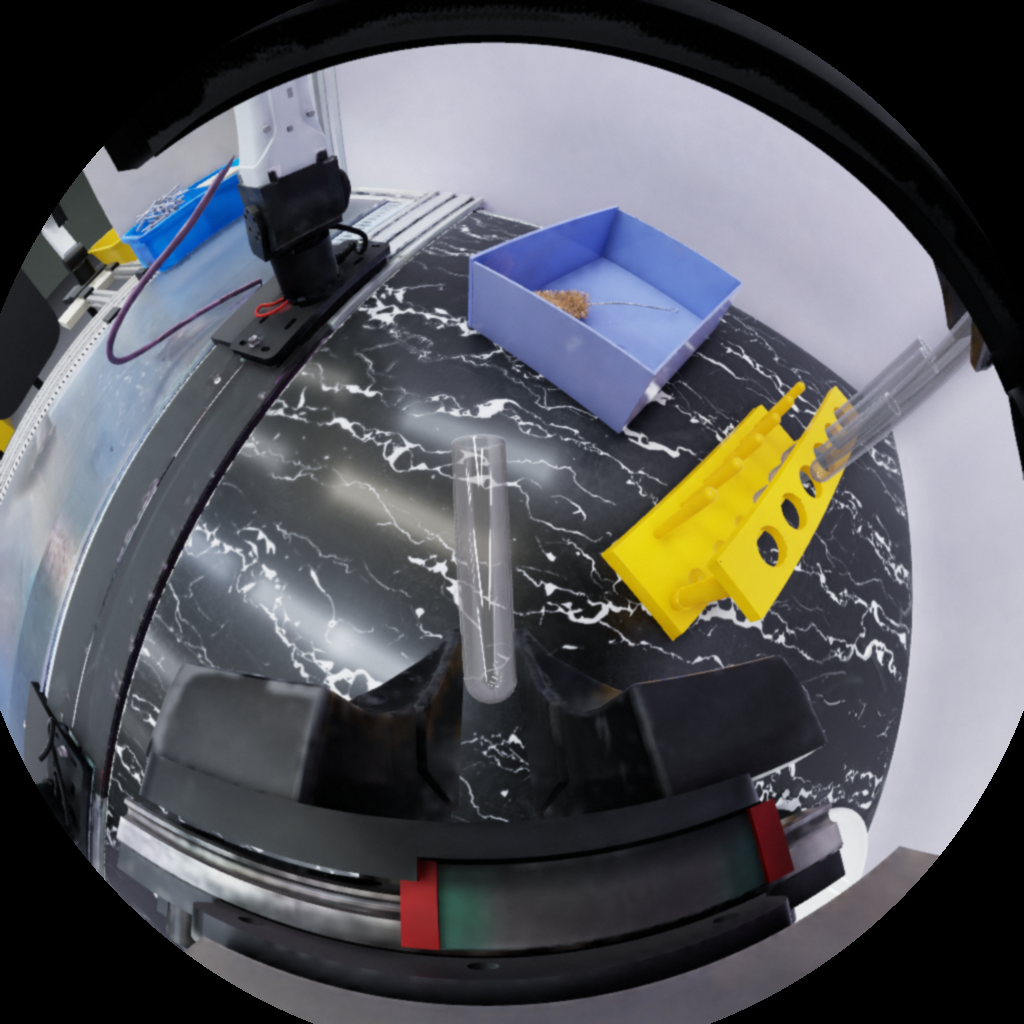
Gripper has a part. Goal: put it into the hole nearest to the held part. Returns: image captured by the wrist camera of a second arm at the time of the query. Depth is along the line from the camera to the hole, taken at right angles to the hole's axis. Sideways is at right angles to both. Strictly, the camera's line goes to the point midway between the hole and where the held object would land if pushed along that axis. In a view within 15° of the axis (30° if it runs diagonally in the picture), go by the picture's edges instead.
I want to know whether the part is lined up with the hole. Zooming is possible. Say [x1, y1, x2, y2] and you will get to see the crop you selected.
[770, 420, 890, 540]
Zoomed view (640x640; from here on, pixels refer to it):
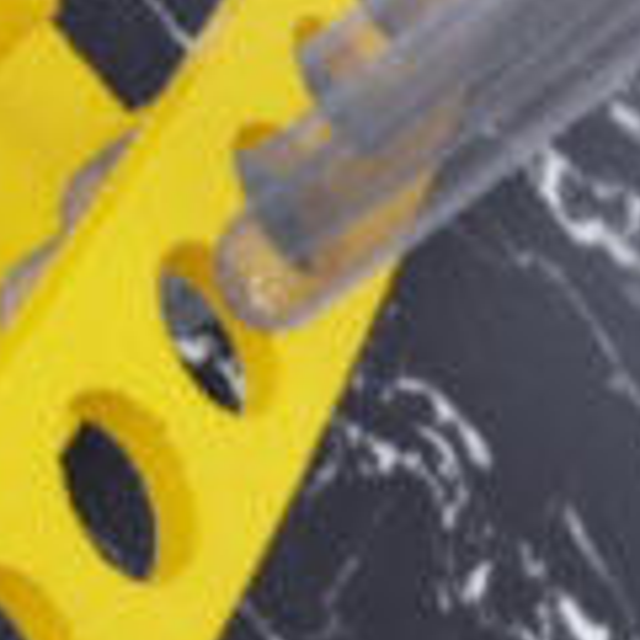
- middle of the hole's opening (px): (221, 327)
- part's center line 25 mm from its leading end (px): (368, 191)
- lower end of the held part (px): (232, 297)
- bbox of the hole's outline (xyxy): [158, 241, 281, 417]
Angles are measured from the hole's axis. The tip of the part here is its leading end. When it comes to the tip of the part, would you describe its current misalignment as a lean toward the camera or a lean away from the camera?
Away
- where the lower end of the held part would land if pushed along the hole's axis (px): (222, 303)
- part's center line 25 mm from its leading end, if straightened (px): (377, 197)
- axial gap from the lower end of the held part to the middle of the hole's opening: 0.002 m
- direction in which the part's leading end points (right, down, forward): [-0.03, 0.38, 0.92]
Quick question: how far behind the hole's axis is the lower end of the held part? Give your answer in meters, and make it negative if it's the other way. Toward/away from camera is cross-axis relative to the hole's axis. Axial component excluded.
0.003
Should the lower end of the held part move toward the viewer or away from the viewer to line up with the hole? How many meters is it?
0.003 m toward
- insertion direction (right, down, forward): [-0.09, 0.36, 0.93]
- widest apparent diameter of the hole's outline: 189 px
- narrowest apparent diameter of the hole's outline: 98 px
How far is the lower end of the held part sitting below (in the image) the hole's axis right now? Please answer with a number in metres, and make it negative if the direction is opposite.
-0.002
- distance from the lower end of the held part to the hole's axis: 0.004 m
